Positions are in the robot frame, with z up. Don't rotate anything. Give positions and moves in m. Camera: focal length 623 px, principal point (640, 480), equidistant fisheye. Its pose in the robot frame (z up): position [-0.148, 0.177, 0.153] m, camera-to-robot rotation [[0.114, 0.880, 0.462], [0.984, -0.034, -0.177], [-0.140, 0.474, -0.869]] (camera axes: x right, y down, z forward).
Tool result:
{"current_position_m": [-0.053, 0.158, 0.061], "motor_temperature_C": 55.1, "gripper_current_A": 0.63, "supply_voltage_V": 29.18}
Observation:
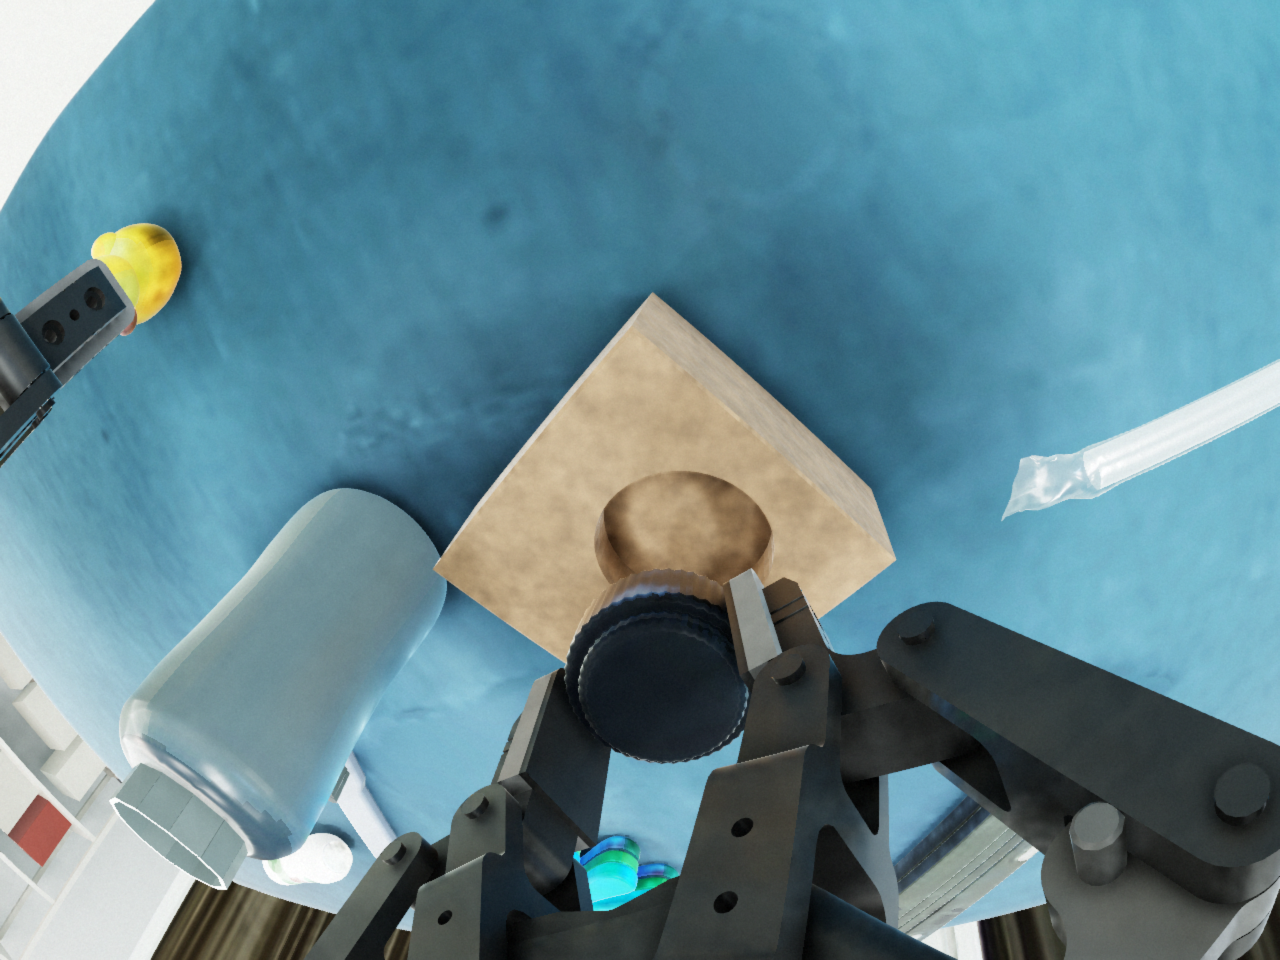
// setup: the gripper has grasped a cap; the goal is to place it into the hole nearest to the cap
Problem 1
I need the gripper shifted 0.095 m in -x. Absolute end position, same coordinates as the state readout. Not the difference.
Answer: [-0.148, 0.158, 0.061]
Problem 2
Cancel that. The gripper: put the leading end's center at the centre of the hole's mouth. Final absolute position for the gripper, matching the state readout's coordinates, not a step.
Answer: [-0.068, 0.161, 0.043]
